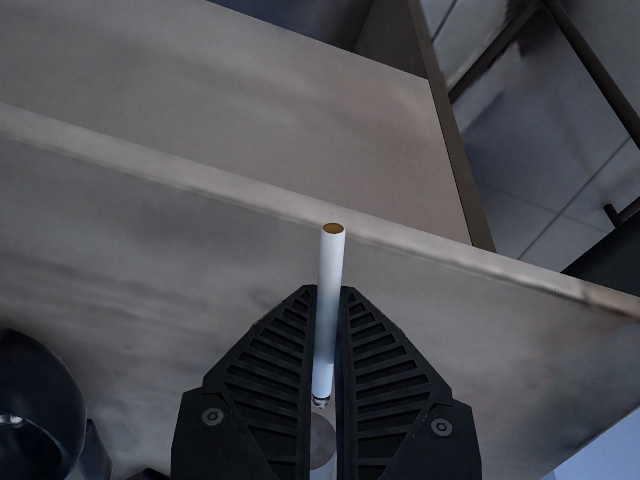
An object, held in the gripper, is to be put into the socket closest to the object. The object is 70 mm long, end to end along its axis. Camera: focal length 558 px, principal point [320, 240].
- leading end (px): [320, 405]
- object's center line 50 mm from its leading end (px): [328, 287]
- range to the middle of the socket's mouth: 21.4 cm
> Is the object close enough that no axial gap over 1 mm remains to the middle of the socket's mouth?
no
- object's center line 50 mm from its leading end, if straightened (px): [331, 304]
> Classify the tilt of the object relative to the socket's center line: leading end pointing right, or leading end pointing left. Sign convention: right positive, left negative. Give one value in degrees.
1.1
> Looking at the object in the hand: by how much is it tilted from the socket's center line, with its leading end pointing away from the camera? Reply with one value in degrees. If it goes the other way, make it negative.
-8.2
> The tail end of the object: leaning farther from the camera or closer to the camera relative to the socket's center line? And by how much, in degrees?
farther, 8.2°
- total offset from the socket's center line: 4.0 mm
